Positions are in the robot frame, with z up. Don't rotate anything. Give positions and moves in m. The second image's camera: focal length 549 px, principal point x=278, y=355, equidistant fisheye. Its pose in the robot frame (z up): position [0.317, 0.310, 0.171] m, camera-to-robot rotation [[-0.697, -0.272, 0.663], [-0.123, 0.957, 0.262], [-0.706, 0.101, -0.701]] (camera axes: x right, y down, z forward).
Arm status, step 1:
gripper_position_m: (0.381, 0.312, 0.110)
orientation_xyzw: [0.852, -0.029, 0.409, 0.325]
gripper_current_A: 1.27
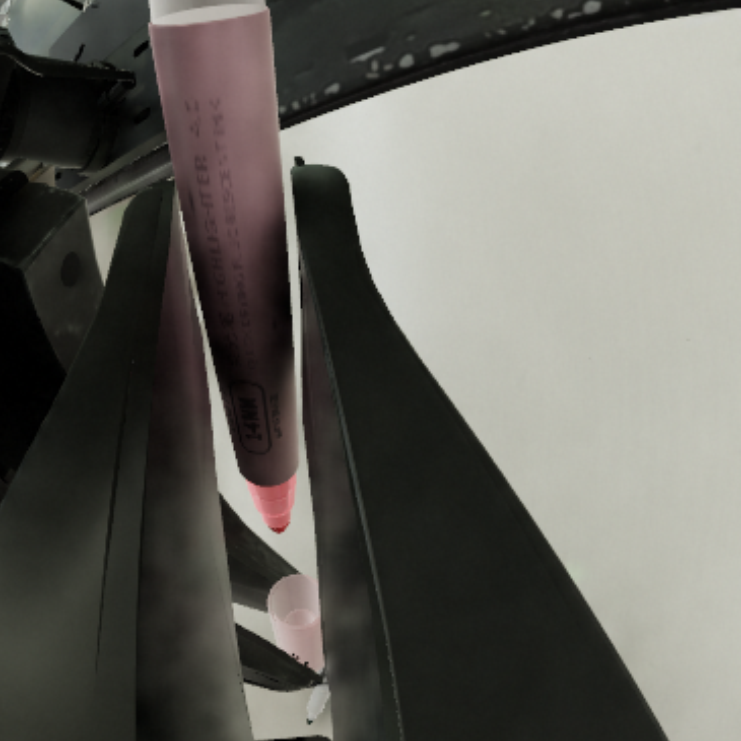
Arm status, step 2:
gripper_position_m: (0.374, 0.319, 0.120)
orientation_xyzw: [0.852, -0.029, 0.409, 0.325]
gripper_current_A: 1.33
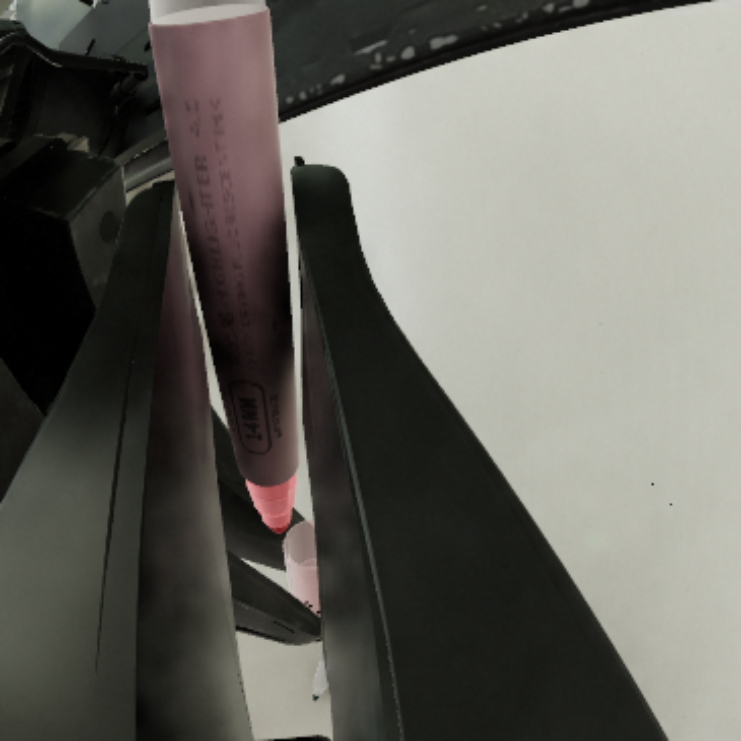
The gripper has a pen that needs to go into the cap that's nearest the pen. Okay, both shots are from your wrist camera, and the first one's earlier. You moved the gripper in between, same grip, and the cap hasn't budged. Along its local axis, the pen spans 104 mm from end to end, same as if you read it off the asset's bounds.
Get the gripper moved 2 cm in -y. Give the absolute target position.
(0.374, 0.299, 0.120)
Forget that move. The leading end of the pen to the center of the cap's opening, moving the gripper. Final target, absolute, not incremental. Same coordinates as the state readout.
(0.367, 0.320, 0.117)
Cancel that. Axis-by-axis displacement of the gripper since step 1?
(-0.007, 0.007, 0.010)
